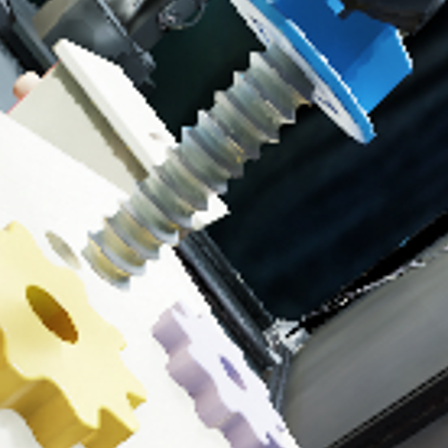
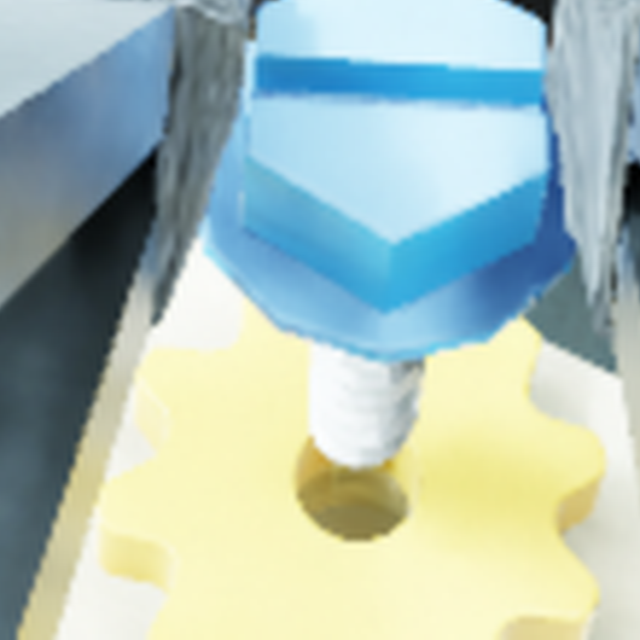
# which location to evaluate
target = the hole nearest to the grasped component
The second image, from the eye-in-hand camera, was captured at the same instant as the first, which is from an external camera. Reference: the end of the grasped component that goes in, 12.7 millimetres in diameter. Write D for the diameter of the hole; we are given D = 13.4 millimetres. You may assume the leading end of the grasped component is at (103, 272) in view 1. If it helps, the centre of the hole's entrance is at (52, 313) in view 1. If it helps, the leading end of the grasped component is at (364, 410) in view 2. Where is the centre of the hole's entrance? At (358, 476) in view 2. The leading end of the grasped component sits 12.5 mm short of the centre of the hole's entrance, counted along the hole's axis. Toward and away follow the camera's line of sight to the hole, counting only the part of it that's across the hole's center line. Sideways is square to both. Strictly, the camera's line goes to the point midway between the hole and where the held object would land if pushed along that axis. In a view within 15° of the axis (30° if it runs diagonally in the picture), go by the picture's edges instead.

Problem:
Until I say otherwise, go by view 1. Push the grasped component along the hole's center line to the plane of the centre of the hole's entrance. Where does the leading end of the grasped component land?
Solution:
(54, 314)

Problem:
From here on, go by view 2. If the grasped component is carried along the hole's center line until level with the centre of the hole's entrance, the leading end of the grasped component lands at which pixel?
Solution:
(354, 475)

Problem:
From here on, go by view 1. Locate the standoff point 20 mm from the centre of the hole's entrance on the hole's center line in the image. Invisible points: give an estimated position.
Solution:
(132, 245)

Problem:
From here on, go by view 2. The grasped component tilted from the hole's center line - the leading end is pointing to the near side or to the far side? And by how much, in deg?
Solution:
6° to the far side

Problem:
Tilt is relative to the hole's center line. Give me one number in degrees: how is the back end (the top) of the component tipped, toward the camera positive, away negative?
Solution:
+6°

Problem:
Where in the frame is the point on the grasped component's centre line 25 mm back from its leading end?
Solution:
(377, 289)

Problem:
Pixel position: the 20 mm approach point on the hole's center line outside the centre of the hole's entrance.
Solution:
(375, 371)

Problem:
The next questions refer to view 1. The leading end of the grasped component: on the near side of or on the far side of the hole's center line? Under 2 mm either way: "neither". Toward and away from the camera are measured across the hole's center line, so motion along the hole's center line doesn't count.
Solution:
neither
